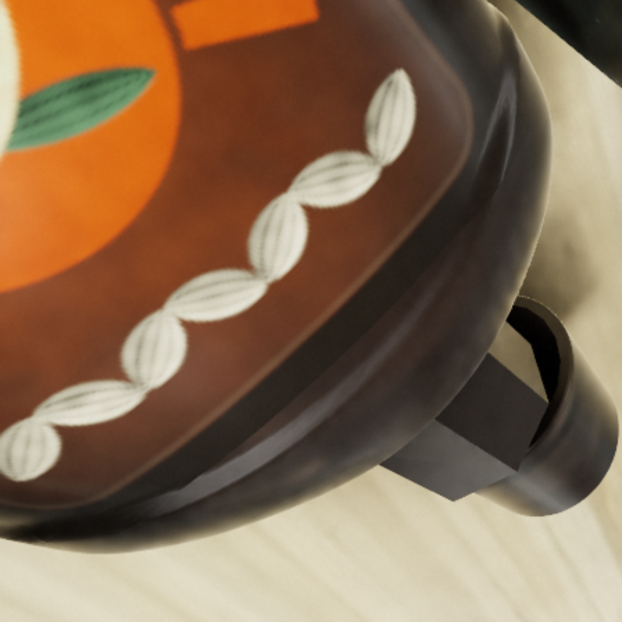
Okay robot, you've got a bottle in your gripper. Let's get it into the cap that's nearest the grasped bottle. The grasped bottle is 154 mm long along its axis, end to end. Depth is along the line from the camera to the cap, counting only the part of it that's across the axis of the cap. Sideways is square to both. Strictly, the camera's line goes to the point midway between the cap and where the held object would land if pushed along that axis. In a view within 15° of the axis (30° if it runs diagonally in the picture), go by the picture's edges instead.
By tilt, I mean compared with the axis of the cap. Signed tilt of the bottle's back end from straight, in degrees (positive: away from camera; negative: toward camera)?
-1.8°

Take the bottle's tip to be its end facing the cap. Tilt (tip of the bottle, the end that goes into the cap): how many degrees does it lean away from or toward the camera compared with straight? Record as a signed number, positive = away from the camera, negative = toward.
1.8°

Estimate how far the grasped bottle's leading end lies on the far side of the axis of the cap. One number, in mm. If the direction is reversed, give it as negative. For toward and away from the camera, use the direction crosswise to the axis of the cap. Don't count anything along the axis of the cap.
-7.3

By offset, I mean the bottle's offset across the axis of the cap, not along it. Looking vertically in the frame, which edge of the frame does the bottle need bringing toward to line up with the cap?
The top edge

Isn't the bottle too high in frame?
No

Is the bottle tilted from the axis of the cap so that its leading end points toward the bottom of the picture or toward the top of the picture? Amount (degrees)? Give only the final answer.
2.6° up

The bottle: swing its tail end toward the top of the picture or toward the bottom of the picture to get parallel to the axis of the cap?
Up
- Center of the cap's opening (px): (481, 378)
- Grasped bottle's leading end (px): (467, 409)
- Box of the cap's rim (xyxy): [407, 304, 560, 463]
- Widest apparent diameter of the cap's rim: 175 px
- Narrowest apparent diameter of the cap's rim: 134 px
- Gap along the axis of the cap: 7.0 mm
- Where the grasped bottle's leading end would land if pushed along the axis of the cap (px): (489, 427)
